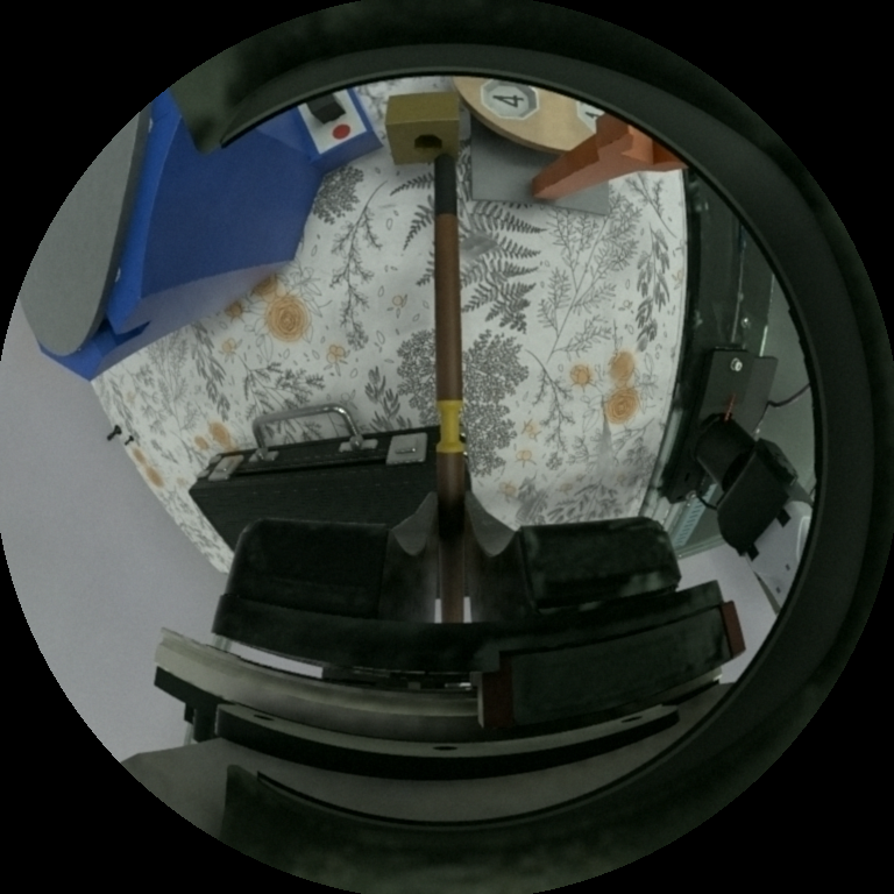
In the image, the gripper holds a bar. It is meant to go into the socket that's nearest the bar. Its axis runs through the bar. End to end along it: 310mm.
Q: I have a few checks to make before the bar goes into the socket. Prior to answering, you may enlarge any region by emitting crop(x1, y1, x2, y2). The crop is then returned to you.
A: crop(380, 90, 500, 210)
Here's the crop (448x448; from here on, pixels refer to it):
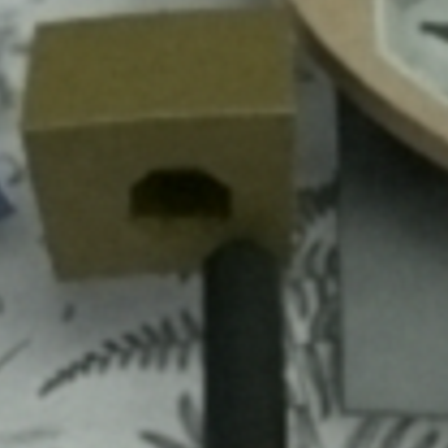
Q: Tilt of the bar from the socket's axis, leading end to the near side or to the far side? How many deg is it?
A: 0°
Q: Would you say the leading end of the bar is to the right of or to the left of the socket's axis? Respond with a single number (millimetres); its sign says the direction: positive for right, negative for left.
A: +9.4
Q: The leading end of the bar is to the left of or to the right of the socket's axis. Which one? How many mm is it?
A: right, 9.4 mm
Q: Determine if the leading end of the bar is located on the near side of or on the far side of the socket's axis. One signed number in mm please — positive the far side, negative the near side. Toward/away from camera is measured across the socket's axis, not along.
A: +10.4
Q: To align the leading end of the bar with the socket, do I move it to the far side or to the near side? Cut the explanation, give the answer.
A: near side
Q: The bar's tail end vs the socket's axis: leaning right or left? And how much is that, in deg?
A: 0°
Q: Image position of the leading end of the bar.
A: (241, 256)
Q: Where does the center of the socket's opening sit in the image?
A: (178, 203)
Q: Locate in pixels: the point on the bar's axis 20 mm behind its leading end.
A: (243, 339)
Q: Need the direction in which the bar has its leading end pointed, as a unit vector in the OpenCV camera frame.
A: [-0.02, -1.00, -0.10]
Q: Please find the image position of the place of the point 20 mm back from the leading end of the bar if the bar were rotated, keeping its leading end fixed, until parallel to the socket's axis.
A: (244, 339)
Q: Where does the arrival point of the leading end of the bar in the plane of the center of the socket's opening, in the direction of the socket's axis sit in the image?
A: (241, 247)
